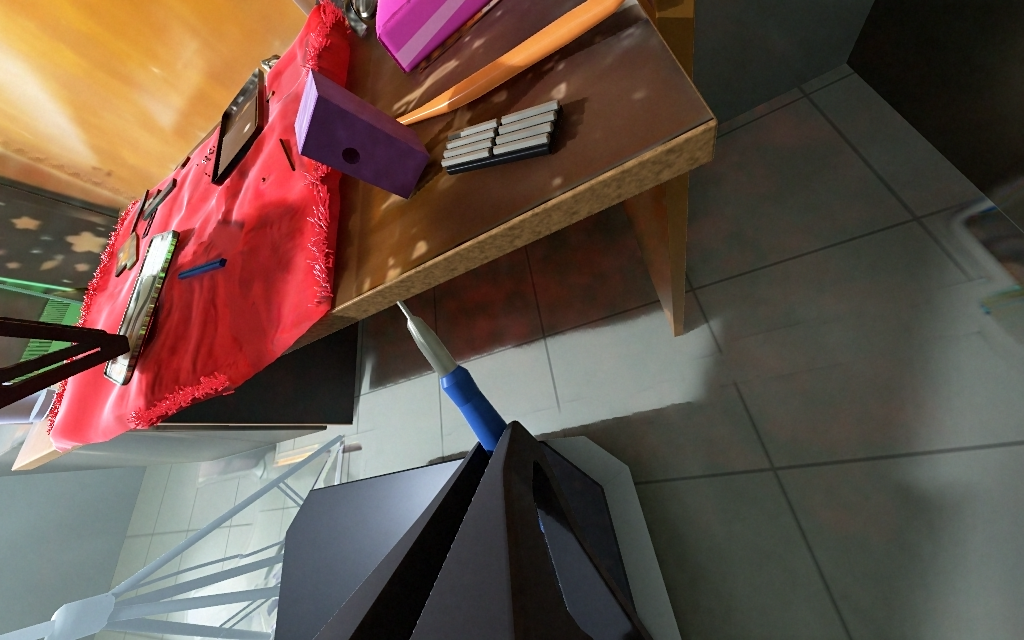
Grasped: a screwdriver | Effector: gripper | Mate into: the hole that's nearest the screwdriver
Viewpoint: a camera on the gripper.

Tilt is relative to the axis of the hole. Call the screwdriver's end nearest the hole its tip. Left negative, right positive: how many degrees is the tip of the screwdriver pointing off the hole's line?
-17.0°
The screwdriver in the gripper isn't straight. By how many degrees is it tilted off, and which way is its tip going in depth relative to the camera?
34.3°, tip toward the camera
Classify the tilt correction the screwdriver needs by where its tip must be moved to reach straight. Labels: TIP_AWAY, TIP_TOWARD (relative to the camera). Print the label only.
TIP_AWAY
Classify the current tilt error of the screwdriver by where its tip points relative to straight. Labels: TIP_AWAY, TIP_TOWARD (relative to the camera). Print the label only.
TIP_TOWARD
